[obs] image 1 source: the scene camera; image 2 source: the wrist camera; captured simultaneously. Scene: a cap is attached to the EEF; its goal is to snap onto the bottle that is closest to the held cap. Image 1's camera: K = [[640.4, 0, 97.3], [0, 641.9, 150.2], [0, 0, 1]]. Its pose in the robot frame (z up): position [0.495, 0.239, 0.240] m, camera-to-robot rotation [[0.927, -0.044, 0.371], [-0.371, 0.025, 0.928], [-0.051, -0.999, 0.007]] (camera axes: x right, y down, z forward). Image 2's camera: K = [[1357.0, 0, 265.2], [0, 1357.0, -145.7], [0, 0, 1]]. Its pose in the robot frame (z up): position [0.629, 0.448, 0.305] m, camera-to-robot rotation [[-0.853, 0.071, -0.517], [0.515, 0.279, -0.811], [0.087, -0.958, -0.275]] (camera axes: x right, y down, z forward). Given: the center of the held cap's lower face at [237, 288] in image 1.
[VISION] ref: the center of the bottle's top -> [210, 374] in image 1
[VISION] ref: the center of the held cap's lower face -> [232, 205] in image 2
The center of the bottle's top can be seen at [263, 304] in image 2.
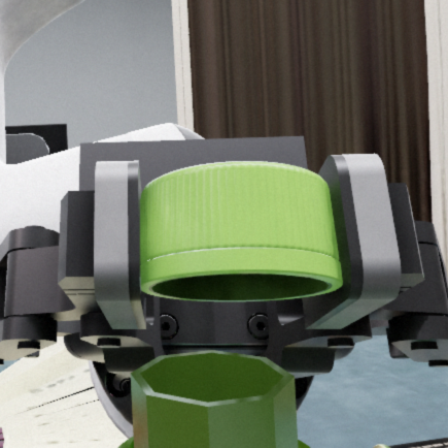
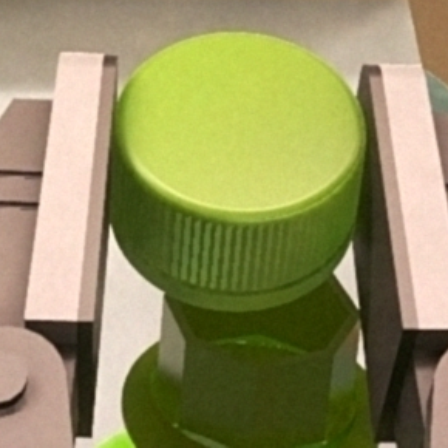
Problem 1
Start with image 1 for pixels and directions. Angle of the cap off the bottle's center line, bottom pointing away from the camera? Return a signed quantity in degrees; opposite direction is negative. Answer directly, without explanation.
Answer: -21
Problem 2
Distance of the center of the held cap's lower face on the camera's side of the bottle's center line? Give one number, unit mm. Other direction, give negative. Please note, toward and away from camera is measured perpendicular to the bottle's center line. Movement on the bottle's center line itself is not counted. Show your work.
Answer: Image 1: bottom at [237, 288], bottle at [210, 374]
Image 2: bottom at [232, 205], bottle at [263, 304]
Let g be the gap along the axis, d the offset away from image 1's camera, and s the offset to the right in image 1
s ≈ 4.9 mm
In image 1 it looks 12.4 mm out along the axis: 0.95 g + 0.33 d - 0.01 s = 12.4
In image 2 it looks 11.1 mm out along the axis: 0.83 g - 0.56 d - 0.02 s = 11.1
Solving: g = 13.2 mm, d = -0.4 mm
Final answer: +0.4
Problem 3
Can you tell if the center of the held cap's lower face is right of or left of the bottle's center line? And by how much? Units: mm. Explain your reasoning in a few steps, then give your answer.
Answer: Bottom at [237, 288], bottle at [210, 374]
Gap along the axis ≈ 13.3 mm
Pushed straight on, it lands at [242, 375]
Its miss has a component of 32.4 px right
Scale that way ≈ 6.63 px/mm
Offset = 32.4 / 6.63 = 4.9 mm
Final answer: Right, 4.9 mm
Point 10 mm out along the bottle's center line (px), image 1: [206, 309]
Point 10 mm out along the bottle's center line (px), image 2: [270, 234]
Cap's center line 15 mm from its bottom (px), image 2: [240, 121]
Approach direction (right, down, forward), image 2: [-0.09, 0.96, 0.27]
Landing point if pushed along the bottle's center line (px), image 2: [224, 299]
